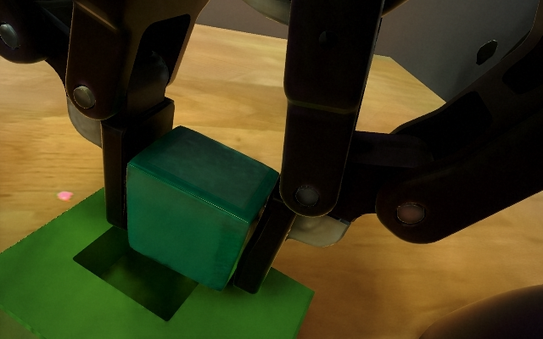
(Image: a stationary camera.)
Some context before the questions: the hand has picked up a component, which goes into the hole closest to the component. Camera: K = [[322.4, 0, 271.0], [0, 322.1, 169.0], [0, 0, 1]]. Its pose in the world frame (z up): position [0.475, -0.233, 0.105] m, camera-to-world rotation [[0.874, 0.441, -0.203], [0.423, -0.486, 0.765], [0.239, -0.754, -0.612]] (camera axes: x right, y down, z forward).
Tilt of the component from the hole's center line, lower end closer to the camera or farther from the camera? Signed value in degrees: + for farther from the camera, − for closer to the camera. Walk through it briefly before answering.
Lower end at (194, 242)
30 mm back along its center line: (209, 175)
If it were straight, that would be at (204, 173)
The difference has a component of 1.5 px closer to the camera
At about 2.45 px/mm, that's 1.5 / 2.45 = 0.6 mm
Its rear end leans asin(0.6 / 30) = 1° that way, so its lower end points farther from the camera
Answer: +1
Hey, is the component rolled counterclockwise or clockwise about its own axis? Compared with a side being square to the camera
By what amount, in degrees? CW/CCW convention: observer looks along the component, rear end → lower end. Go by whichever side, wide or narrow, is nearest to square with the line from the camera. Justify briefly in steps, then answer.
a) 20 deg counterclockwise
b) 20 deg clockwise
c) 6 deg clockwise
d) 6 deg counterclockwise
Across its lower end, its midline runs from (150, 220) to (239, 264)
Square to the camera, that would run from (142, 232) to (243, 250)
So it's rolled about 20° clockwise
Answer: b
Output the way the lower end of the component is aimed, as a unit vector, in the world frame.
[-0.05, -0.01, -1.00]
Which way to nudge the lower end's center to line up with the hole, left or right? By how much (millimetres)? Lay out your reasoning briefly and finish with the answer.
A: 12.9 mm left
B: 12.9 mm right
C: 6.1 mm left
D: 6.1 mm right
Lower end at (194, 242), hole at (151, 256)
Gap along the axis ≈ 2.6 mm
Pushed straight in, it lands at (193, 246)
Its miss has a component of 41.7 px right
Scale that way ≈ 3.23 px/mm
Offset = 41.7 / 3.23 = 12.9 mm
Answer: A
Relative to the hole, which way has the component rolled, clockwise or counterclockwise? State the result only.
counterclockwise
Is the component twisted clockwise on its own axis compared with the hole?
no
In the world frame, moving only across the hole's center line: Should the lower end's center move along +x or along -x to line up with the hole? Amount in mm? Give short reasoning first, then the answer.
Move right ≈ -12.9 mm, along [0.82, 0.57, 0.00]
Move farther from the camera ≈ -4.0 mm, along [-0.57, 0.82, 0.00]
x: -12.9 × 0.82 + -4.0 × -0.57 = -8.3 mm
Answer: -x, 8.3 mm
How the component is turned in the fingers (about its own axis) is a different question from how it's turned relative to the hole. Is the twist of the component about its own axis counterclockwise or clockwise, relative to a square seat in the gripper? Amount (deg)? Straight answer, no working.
clockwise, 1 deg
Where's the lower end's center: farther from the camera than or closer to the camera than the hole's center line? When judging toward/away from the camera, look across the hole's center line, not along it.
farther
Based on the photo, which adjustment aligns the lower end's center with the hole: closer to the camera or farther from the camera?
closer
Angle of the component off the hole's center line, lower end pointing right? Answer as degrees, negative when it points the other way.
-3
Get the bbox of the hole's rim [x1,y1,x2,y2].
[70, 206, 221, 323]
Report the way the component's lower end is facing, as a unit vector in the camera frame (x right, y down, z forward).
[-0.29, 0.74, 0.61]
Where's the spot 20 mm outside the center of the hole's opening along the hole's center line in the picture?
(151, 213)
